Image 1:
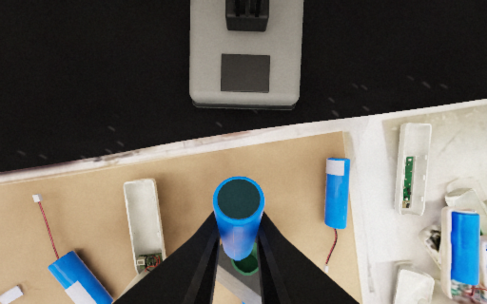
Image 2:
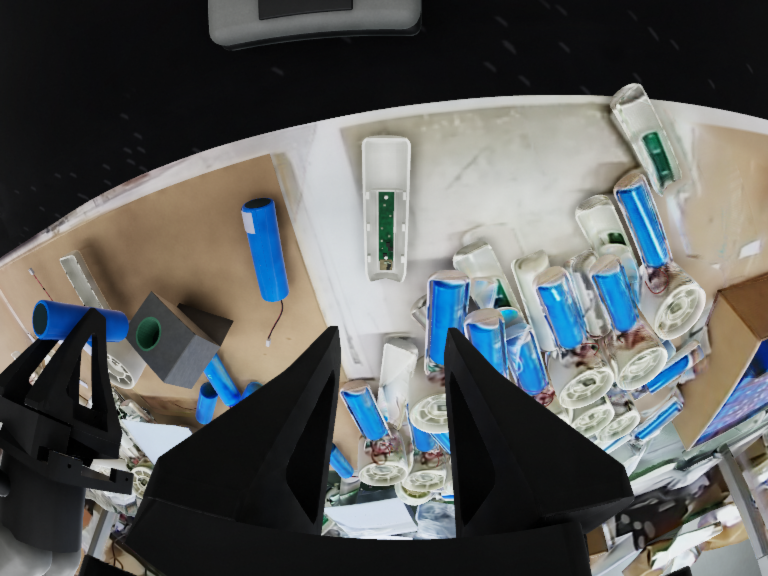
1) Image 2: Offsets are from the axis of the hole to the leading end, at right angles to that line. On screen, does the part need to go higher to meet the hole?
Yes
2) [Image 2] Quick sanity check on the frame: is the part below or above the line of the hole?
Below
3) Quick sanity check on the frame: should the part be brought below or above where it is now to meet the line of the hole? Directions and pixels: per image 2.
Above
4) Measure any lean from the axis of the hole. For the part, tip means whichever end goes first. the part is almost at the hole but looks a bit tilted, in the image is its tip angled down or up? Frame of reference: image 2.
its tip is angled up.
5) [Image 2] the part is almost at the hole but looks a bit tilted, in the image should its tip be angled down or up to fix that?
its tip should be angled down.
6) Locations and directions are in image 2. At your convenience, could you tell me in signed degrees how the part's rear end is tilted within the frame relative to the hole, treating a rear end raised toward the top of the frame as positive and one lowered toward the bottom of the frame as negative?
-13°
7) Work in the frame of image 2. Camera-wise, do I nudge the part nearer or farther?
nearer
